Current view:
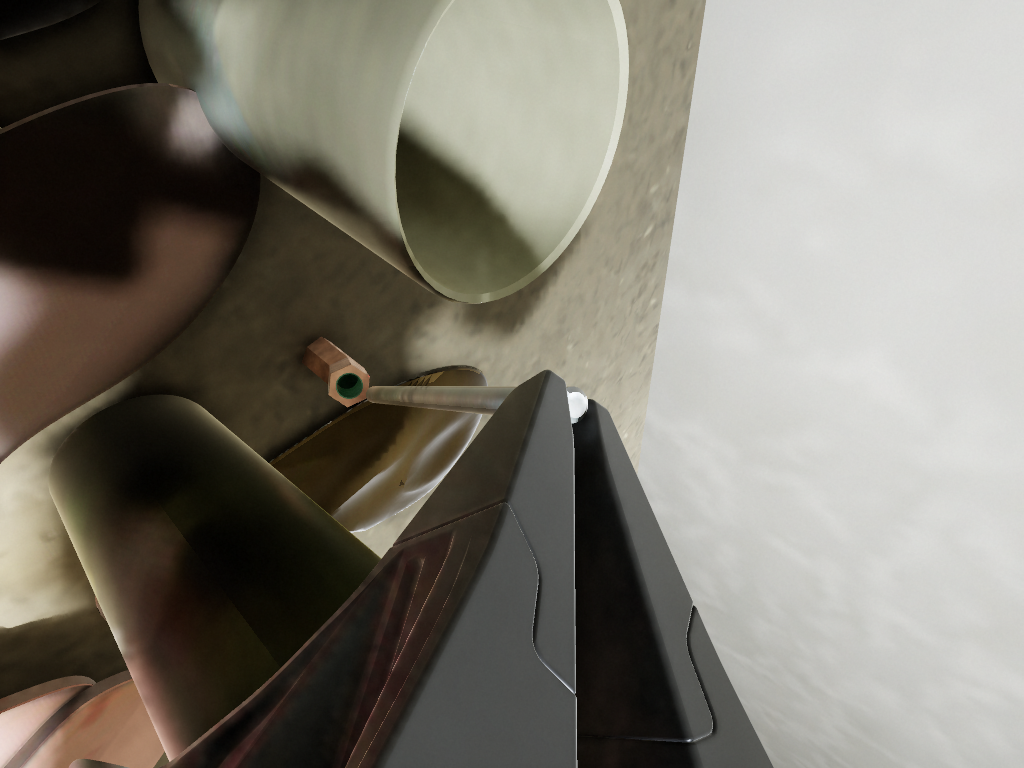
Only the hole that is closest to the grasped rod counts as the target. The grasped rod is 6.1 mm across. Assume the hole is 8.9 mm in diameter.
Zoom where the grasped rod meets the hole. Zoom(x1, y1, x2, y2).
zoom(310, 340, 440, 470)
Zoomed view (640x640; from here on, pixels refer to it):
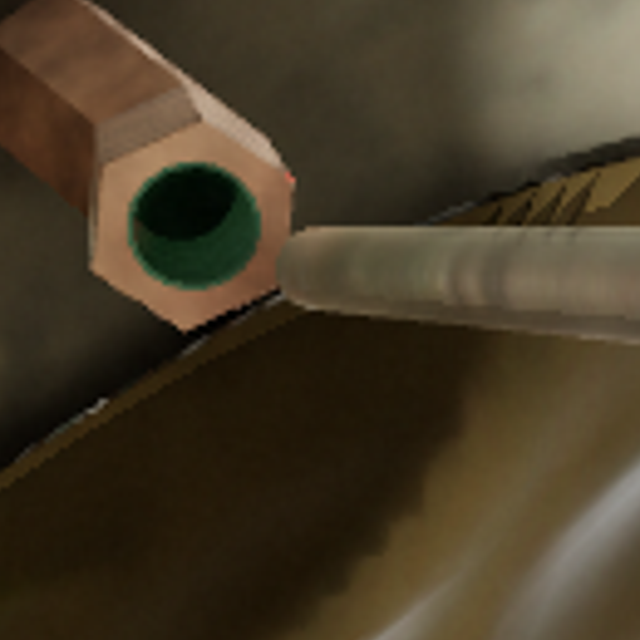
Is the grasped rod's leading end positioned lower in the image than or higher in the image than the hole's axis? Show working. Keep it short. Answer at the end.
Leading end at (313, 268), hole at (194, 226)
Gap along the axis ≈ 1.9 mm
Pushed straight in, it lands at (310, 265)
Its miss has a component of 43.6 px down in the image
Scale that way ≈ 13.01 px/mm
Offset = 43.6 / 13.01 = 3.4 mm
So: Lower
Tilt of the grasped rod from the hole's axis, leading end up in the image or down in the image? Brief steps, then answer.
Leading end at (313, 268)
50 mm back along its center line: (514, 279)
If it were straight, that would be at (381, 385)
The difference has a component of 97.1 px up in the image
At about 16.41 px/mm, that's 97.1 / 16.41 = 5.9 mm
Its rear end leans asin(5.9 / 50) = 7° that way, so its leading end points down in the image
So: Down
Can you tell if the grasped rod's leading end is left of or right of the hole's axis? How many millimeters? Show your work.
Leading end at (313, 268), hole at (194, 226)
Gap along the axis ≈ 1.9 mm
Pushed straight in, it lands at (310, 265)
Its miss has a component of 115.5 px right
Scale that way ≈ 13.54 px/mm
Offset = 115.5 / 13.54 = 8.5 mm
So: Right, 8.5 mm
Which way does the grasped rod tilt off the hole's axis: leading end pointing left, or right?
Left
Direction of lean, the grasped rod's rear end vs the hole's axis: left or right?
Right
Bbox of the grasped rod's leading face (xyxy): [272, 228, 353, 309]
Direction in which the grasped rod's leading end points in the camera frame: [-0.45, 0.00, 0.89]
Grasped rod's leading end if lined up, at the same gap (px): (195, 229)
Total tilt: 12°
